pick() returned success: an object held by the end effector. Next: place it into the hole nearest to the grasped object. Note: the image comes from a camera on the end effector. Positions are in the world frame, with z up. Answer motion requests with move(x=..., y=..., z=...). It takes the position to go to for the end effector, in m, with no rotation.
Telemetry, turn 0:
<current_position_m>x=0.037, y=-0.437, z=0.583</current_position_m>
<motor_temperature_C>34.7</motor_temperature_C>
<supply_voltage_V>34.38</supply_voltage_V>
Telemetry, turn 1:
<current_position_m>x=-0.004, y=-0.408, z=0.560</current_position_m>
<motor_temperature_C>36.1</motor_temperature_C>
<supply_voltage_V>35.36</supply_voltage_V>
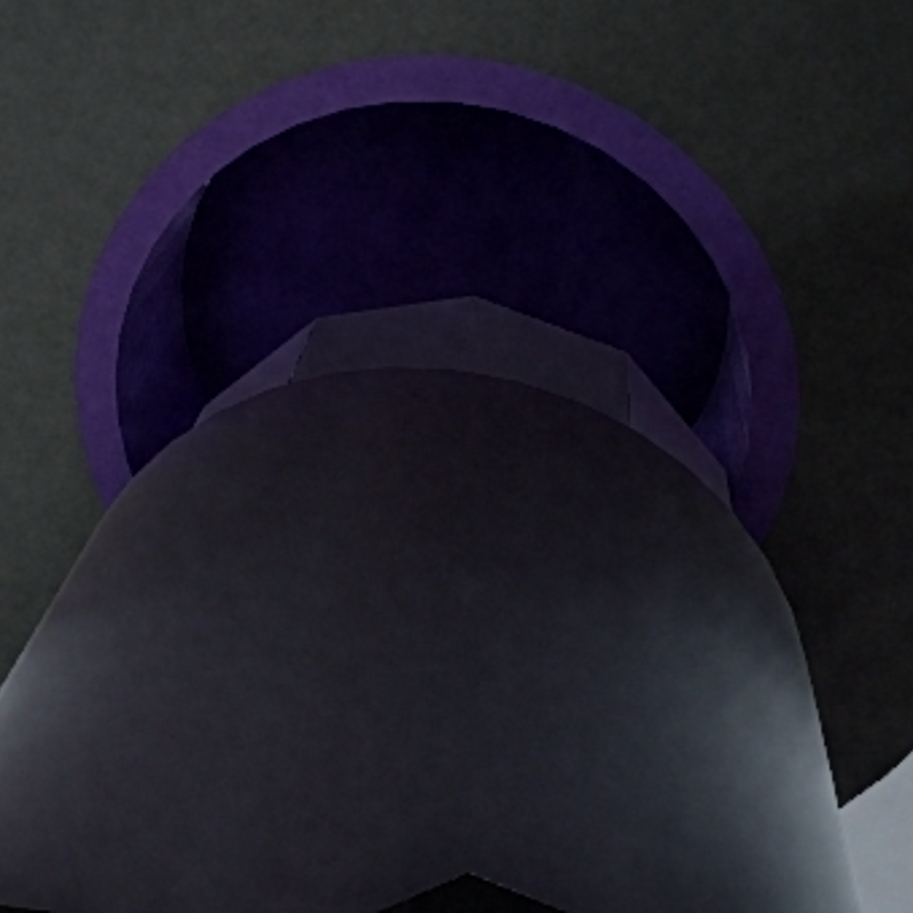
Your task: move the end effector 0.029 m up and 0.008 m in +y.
move(x=-0.004, y=-0.400, z=0.589)
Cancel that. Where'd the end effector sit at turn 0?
x=0.037, y=-0.437, z=0.583
